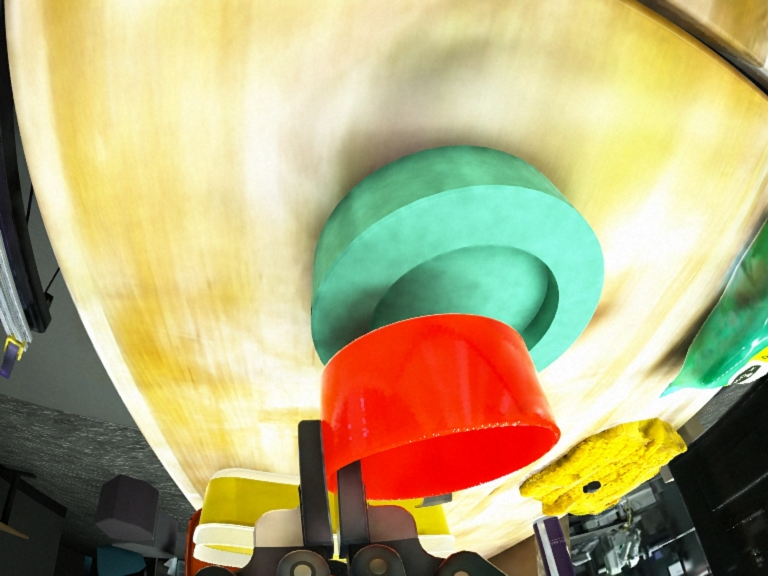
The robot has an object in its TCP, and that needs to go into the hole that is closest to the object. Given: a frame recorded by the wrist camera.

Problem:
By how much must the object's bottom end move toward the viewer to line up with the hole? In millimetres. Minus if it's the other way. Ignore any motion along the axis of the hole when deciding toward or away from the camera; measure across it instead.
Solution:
-7.2
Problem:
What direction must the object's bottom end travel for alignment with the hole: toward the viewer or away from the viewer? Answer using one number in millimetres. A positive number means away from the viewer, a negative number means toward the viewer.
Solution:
7.2
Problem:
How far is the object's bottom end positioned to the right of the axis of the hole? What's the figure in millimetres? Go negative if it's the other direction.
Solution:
-20.3
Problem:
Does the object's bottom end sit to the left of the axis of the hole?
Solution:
Yes
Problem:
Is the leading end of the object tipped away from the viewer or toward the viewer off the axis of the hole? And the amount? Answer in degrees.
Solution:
7° toward
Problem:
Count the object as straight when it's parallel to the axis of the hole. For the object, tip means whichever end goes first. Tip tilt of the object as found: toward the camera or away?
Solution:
As found, the tip is tilted 7° toward the camera.
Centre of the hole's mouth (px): (468, 326)
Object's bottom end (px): (424, 375)
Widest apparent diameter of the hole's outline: 197 px
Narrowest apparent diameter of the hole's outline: 129 px
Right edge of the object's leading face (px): (523, 347)
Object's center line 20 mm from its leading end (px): (435, 429)
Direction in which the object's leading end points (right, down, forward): [-0.13, -0.74, 0.66]
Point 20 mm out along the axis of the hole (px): (482, 366)
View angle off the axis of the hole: 50°
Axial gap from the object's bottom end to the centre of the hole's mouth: 21.8 mm
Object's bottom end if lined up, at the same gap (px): (483, 370)
